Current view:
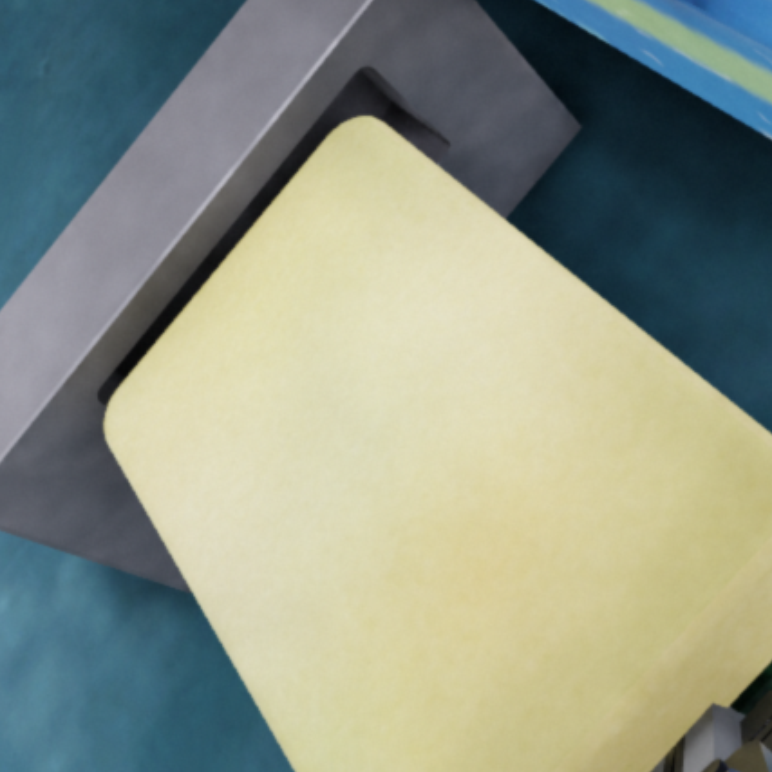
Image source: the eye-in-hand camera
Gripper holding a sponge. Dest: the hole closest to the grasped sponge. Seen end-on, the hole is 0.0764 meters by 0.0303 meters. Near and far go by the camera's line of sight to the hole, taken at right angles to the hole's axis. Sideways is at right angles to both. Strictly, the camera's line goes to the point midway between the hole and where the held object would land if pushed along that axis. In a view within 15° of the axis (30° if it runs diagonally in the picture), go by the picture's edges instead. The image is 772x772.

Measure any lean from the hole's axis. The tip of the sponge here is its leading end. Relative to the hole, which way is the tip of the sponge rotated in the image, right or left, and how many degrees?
Right, 2 degrees

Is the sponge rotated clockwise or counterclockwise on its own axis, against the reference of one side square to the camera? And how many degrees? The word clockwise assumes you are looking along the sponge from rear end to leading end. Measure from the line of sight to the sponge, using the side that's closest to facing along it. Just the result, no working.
counterclockwise, 12°

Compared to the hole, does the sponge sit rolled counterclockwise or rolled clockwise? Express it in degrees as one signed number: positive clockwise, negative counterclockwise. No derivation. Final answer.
0

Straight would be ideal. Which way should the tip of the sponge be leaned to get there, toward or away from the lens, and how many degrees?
Toward the lens, 5°

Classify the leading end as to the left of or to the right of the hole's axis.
left

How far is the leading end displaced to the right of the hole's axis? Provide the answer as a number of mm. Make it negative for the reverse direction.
-4.6
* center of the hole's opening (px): (277, 267)
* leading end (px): (267, 293)
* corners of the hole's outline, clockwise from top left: (365, 60), (452, 145), (201, 450), (91, 398)
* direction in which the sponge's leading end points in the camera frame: [-0.47, -0.52, 0.72]
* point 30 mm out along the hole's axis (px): (367, 355)
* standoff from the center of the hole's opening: 3.6 mm
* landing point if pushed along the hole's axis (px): (258, 283)
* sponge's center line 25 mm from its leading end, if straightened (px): (341, 368)
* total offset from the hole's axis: 4.7 mm
